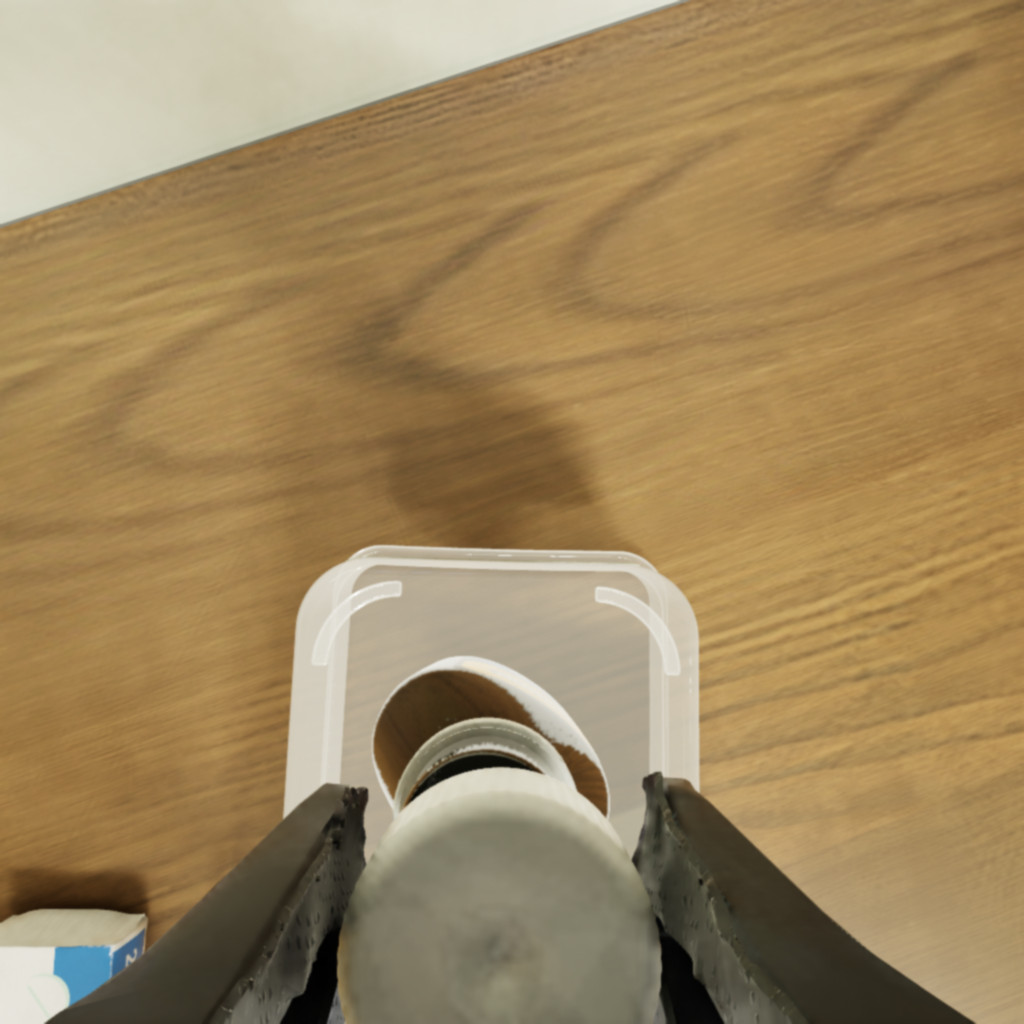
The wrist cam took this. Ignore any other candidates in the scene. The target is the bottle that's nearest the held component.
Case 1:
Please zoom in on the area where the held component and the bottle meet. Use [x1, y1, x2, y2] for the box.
[280, 584, 720, 1024]
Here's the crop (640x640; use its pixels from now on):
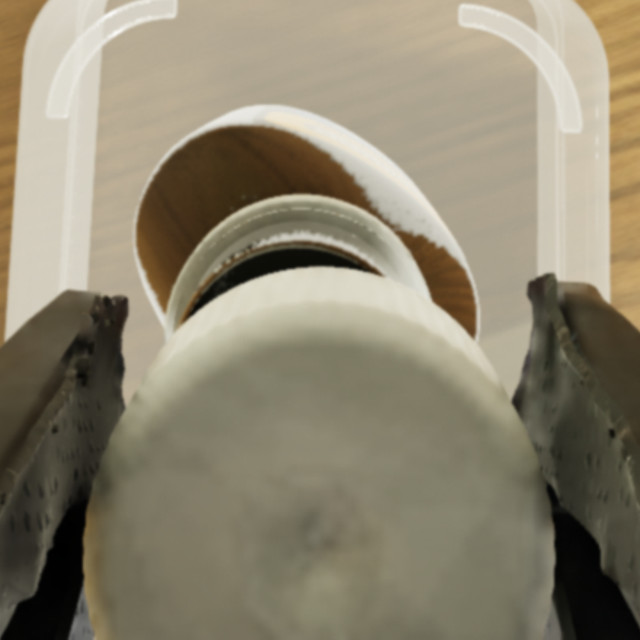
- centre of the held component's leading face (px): (320, 477)
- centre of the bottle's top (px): (296, 374)
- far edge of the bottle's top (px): (286, 510)
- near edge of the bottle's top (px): (306, 241)
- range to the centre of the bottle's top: 12.5 cm
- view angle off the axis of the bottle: 15 deg
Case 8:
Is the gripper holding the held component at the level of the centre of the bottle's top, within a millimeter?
no
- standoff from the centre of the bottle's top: 27.3 mm
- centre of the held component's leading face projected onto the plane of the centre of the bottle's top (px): (323, 375)
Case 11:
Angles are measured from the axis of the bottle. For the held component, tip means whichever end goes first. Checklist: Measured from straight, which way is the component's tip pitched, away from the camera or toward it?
The tip is pitched 3° away from the camera.
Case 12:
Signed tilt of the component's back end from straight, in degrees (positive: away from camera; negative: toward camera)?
-3°
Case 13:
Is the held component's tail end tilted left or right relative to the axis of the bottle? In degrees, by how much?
0 deg
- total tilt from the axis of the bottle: 3 deg
